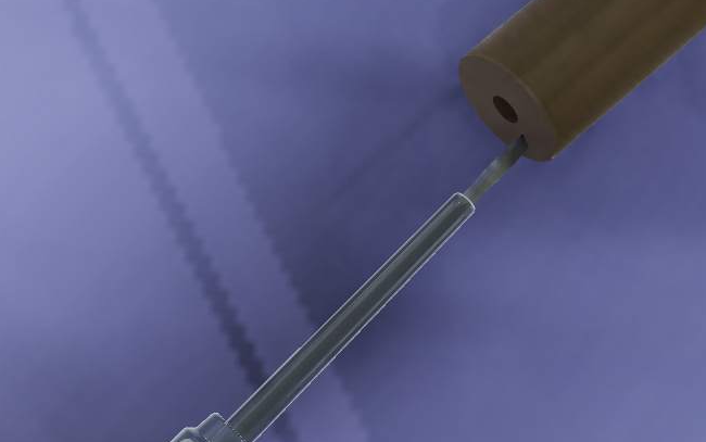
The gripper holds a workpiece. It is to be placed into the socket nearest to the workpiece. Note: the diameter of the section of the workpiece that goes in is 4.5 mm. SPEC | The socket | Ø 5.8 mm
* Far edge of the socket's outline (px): (500, 113)
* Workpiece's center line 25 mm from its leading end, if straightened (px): (411, 237)
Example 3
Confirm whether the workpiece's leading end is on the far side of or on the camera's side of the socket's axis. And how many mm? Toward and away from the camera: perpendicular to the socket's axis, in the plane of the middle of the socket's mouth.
4.2 mm to the camera's side
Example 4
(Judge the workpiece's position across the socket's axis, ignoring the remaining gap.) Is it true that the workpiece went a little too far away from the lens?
No
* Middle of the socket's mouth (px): (505, 109)
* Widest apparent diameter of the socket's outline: 34 px
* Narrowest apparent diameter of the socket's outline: 13 px
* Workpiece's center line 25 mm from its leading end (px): (420, 247)
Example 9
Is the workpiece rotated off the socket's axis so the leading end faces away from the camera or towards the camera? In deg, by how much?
0.2 degrees away
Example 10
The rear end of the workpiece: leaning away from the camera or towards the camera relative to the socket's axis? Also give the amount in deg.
0.2 degrees towards
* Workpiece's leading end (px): (525, 140)
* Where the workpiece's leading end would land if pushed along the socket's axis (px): (537, 130)
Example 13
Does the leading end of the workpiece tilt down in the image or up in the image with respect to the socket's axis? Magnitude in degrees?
5.0 degrees up
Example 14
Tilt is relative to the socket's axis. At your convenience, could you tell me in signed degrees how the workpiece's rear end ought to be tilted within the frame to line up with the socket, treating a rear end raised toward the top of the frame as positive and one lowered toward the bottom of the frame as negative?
+5.0°
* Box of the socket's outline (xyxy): [493, 95, 517, 123]
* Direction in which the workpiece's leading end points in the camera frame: [0.71, -0.69, 0.16]
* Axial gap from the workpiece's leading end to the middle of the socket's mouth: 2.7 mm
